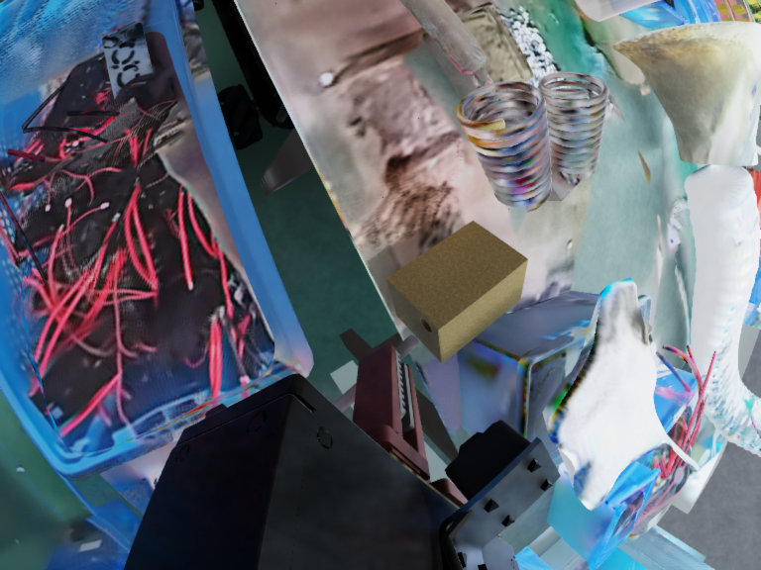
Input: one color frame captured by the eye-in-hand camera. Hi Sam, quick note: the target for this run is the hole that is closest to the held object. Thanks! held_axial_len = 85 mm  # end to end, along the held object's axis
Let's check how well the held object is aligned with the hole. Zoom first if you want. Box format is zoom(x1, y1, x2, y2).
zoom(350, 290, 450, 390)
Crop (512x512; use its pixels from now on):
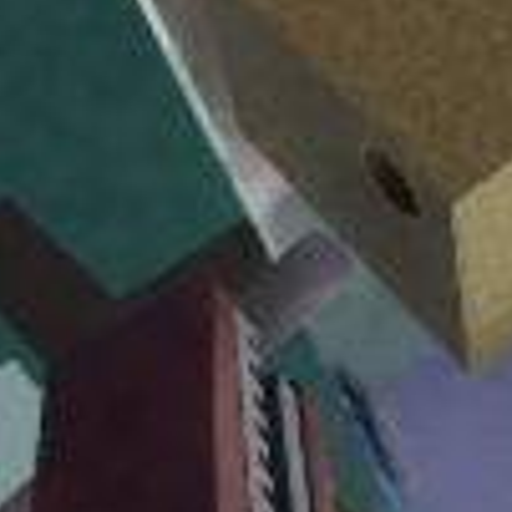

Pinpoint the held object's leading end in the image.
[341, 244]

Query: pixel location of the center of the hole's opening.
[392, 183]

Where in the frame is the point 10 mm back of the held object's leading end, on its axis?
[266, 313]

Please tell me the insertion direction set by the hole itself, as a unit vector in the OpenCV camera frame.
[0.81, -0.54, 0.23]

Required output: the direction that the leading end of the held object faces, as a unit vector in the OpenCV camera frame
[0.74, -0.66, 0.14]

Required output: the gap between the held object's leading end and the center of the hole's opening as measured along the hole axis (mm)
5.9 mm

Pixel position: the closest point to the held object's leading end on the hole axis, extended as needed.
[344, 218]

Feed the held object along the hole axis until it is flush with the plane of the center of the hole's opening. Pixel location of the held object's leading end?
[387, 210]

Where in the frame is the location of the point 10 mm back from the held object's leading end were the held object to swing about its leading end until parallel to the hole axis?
[260, 303]

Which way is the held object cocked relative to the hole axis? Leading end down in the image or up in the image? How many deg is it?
up, 6°

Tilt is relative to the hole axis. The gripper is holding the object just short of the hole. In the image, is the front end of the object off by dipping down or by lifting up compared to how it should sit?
up

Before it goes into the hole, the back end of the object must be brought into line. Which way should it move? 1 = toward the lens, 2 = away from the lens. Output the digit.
1

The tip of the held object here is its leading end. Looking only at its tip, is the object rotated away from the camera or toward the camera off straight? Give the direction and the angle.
Toward the camera, 7°

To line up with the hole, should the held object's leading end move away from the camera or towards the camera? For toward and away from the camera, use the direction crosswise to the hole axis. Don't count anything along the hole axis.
towards

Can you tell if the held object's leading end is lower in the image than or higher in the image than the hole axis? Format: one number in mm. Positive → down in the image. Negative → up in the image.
1.8

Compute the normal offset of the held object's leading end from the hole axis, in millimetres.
7.4 mm
